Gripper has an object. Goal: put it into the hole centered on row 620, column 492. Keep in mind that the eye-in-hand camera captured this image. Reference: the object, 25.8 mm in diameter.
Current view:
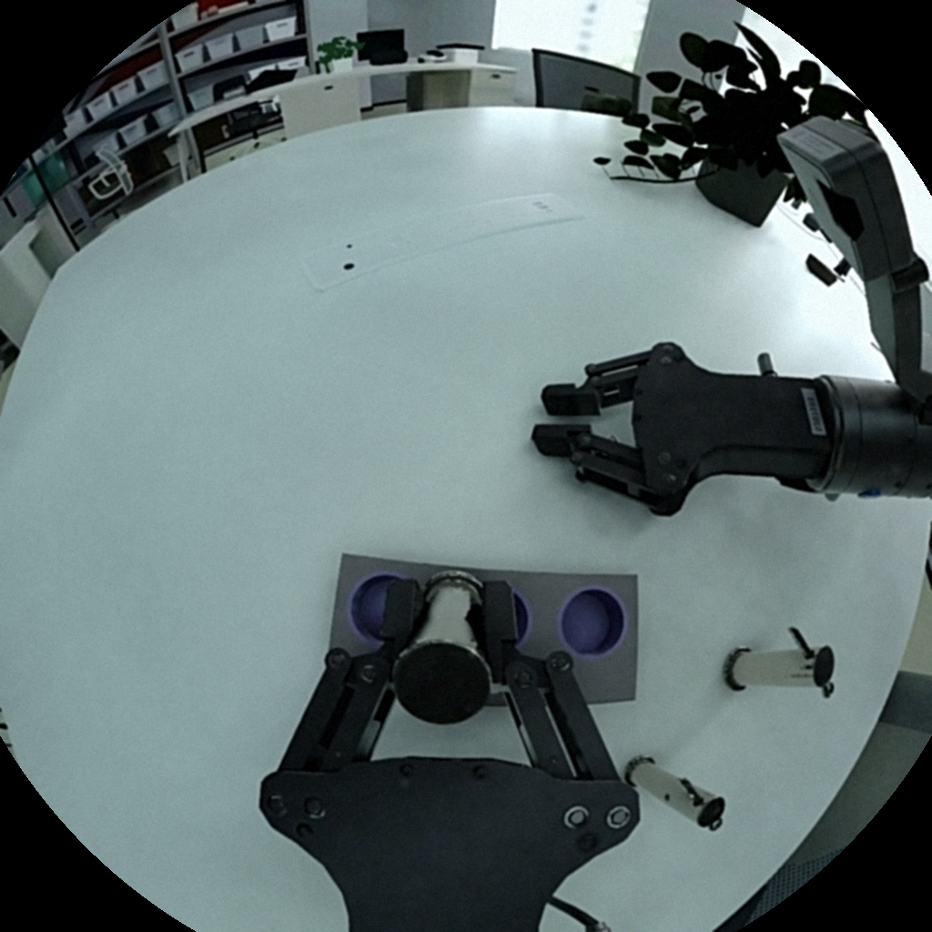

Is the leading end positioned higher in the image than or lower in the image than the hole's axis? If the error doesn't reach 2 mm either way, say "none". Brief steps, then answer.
Leading end at (453, 604), hole at (492, 620)
Gap along the axis ≈ 6.4 mm
Pushed straight in, it lands at (453, 605)
Its miss has a component of 14.4 px toward the top of the picture
Scale that way ≈ 2.6 px/mm
Offset = 14.4 / 2.6 = 5.5 mm
So: higher

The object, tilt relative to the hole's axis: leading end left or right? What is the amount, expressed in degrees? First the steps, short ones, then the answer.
Leading end at (453, 604)
50 mm back along its center line: (445, 657)
If it were straight, that would be at (458, 591)
The difference has a component of 12.2 px left
At about 4.38 px/mm, that's 12.2 / 4.38 = 2.8 mm
Its back end leans asin(2.8 / 50) = 3° that way, so its leading end points right
So: 3° right

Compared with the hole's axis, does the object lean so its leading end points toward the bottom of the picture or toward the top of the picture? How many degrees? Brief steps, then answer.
Leading end at (453, 604)
50 mm back along its center line: (445, 657)
If it were straight, that would be at (458, 591)
The difference has a component of 66.4 px toward the bottom of the picture
At about 4.25 px/mm, that's 66.4 / 4.25 = 15.6 mm
Its back end leans asin(15.6 / 50) = 18° that way, so its leading end points toward the top of the picture
So: 18° up

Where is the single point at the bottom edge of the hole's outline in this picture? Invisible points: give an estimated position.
(493, 655)

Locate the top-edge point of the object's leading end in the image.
(453, 570)

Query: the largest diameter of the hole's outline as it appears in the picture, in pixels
71

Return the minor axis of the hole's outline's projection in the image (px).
69

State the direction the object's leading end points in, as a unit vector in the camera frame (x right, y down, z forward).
[0.01, 0.12, 0.99]

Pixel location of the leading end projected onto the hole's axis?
(494, 619)

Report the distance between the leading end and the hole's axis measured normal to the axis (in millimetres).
15.7
